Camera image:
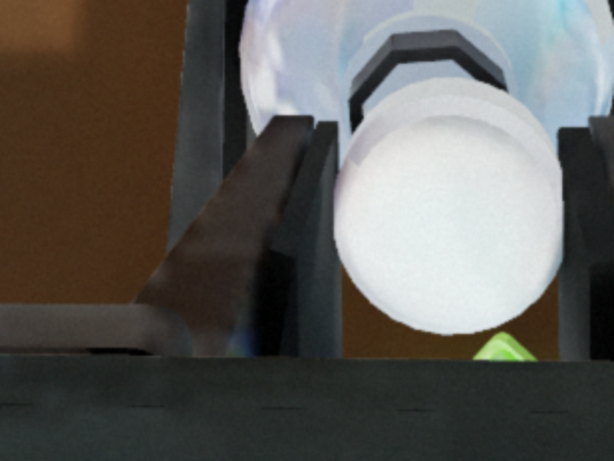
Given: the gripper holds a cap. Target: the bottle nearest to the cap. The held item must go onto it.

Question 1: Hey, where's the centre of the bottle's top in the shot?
(430, 126)

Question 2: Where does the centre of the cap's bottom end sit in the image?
(450, 188)

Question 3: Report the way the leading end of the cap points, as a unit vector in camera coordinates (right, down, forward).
[0.07, 0.01, 1.00]

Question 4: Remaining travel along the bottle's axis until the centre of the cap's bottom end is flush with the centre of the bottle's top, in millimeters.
Hard to tell when looking along the axis: probably 0 to 6 mm. A look from the side would settle it.

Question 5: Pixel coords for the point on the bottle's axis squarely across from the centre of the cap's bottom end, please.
(430, 132)

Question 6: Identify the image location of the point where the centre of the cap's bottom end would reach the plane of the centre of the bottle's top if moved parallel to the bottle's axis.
(450, 181)

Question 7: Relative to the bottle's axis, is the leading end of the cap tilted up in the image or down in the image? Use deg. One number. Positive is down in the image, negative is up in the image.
3

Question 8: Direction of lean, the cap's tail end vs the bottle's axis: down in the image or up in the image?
up

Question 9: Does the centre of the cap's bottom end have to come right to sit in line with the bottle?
no

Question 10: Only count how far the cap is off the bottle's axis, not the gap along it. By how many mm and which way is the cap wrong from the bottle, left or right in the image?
2 mm right

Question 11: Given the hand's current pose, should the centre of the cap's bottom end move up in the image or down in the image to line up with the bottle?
up

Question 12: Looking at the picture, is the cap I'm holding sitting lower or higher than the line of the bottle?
lower
